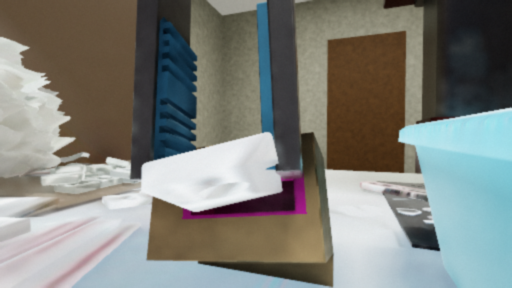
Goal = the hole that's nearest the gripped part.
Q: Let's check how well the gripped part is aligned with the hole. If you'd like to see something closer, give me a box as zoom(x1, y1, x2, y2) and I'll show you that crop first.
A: zoom(120, 80, 320, 280)
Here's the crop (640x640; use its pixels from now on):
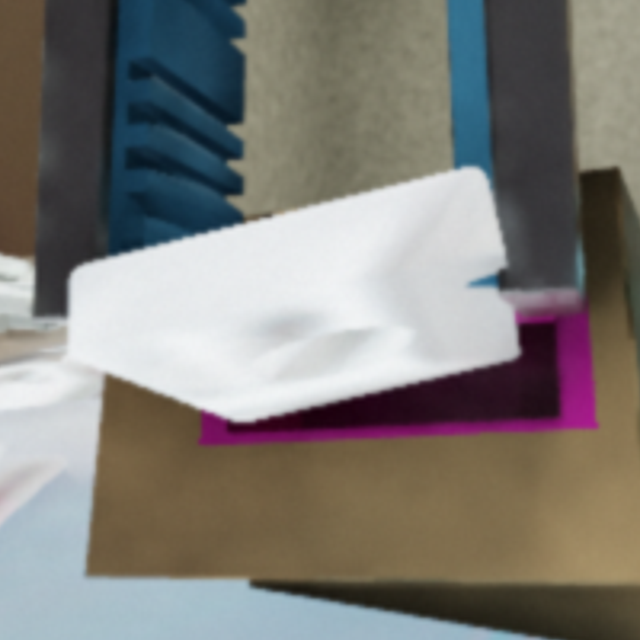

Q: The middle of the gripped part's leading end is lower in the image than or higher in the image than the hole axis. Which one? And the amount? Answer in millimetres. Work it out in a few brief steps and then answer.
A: Leading end at (373, 357), hole at (383, 364)
Gap along the axis ≈ 3.0 mm
Pushed straight in, it lands at (384, 361)
Its miss has a component of 3.7 px up in the image
Scale that way ≈ 9.55 px/mm
Offset = 3.7 / 9.55 = 0.4 mm
So: 0.4 mm higher

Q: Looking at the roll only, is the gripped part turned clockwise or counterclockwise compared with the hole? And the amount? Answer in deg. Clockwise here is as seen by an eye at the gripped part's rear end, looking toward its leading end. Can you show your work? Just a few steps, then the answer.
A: Across its leading end, its midline runs from (236, 390) to (514, 324)
Matched to the hole, that would run from (237, 363) to (517, 351)
So it's rolled about 11° counterclockwise
So: 11 deg counterclockwise

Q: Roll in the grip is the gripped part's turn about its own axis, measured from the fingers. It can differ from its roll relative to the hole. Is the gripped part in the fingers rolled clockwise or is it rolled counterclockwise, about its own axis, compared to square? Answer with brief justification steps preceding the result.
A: Across its leading end, its midline runs from (236, 390) to (514, 324)
Square in the fingers, that would run from (237, 363) to (517, 351)
So it's rolled about 11° counterclockwise
So: counterclockwise

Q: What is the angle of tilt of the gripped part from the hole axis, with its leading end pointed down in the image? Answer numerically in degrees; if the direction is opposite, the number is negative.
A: 9

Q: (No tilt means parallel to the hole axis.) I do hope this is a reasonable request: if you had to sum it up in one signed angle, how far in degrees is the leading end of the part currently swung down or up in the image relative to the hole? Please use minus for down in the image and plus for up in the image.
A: -9°

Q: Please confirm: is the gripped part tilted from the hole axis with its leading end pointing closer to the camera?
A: no
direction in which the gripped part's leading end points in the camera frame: [0.19, 0.41, 0.89]
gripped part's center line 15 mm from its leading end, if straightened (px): (306, 336)
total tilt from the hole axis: 11 deg
